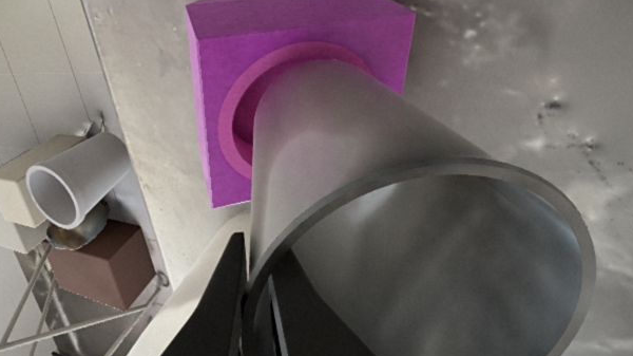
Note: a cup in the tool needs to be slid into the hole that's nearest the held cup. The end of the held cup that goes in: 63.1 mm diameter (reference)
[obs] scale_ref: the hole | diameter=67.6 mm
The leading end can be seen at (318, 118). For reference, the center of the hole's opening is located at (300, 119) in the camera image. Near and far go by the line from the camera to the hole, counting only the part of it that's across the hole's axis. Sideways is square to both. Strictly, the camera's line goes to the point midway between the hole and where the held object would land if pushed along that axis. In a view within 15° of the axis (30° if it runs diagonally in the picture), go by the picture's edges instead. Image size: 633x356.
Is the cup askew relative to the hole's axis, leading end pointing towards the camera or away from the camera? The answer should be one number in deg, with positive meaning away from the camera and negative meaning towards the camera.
12

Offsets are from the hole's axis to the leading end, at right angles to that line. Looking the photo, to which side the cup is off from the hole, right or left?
Right

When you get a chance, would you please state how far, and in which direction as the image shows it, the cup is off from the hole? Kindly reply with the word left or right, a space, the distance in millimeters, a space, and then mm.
right 7 mm

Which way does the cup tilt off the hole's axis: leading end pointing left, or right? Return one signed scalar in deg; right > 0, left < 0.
5

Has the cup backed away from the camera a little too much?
No

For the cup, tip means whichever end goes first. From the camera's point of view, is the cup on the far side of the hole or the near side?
The near side
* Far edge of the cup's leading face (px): (347, 163)
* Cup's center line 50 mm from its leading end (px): (353, 186)
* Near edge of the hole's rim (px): (266, 70)
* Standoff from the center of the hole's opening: 10 mm
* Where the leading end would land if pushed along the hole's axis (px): (310, 107)
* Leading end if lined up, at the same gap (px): (308, 130)
